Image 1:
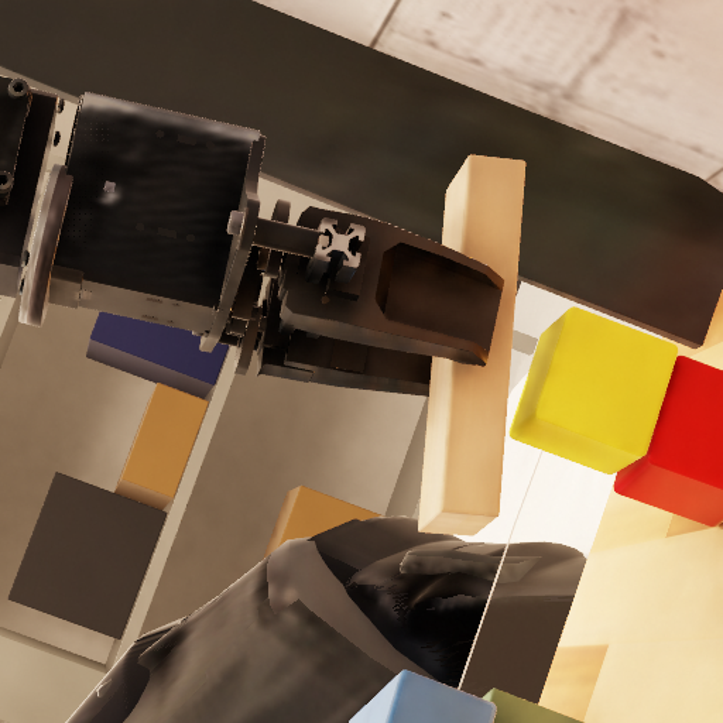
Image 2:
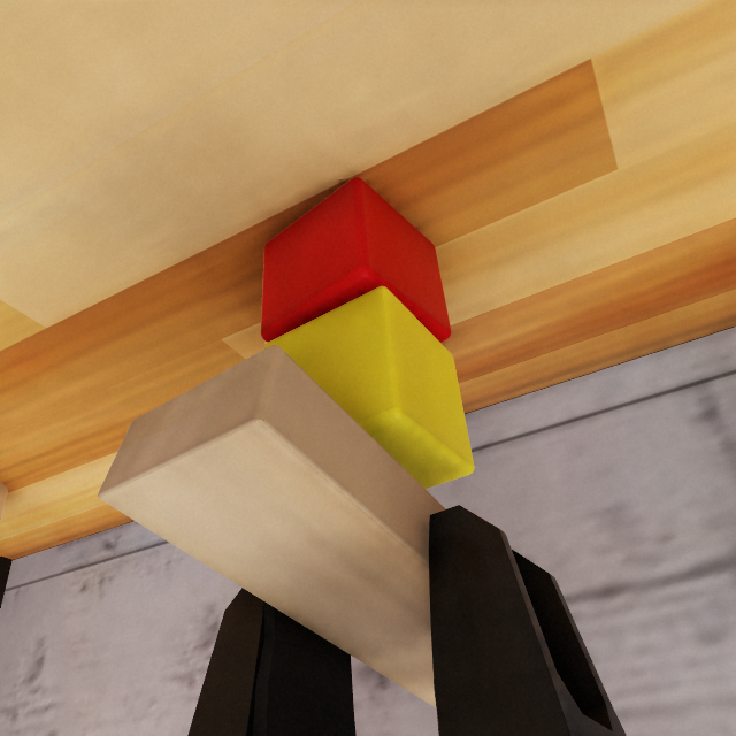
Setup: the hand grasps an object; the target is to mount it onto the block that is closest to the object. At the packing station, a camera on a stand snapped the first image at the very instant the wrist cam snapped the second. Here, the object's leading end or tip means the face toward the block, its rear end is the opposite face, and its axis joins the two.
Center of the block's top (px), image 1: [537, 372]
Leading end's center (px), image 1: [500, 349]
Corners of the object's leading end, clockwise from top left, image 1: [526, 159], [500, 516], [474, 537], [500, 195]
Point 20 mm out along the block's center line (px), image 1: [463, 343]
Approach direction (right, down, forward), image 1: [0.93, 0.35, 0.09]
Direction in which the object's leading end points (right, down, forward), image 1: [0.98, 0.13, 0.14]
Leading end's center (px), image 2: [377, 532]
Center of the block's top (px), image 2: [372, 472]
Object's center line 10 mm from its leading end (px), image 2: [375, 584]
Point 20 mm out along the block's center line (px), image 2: [382, 580]
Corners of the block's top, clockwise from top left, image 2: [257, 470], [399, 413], [479, 474], [353, 516]
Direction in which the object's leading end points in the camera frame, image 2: [0.04, -0.69, 0.73]
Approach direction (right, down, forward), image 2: [-0.08, -0.82, 0.57]
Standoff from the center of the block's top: 10.9 mm
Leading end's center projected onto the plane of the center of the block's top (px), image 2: [372, 477]
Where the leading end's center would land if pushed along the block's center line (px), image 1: [540, 364]

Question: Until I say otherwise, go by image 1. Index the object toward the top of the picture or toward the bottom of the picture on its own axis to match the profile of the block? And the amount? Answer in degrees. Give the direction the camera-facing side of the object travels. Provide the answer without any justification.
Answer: Down, 1°

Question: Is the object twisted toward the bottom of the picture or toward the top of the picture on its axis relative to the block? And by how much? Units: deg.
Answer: Up, 1°

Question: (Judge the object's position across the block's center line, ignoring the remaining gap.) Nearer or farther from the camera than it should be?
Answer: nearer

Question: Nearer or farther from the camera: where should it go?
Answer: farther

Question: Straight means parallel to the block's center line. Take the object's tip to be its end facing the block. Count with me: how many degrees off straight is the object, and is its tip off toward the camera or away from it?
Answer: 3 degrees, away from the camera.

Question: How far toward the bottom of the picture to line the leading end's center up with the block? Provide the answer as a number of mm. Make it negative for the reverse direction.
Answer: 2.0

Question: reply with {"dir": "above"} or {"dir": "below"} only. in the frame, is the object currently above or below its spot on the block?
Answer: {"dir": "above"}

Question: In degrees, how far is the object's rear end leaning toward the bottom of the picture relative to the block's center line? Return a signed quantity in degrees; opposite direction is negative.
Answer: 13

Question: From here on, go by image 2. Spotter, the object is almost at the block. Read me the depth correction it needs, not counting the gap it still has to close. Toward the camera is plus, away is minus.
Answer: +2.1 mm

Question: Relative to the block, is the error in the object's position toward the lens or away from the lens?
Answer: Away from the lens
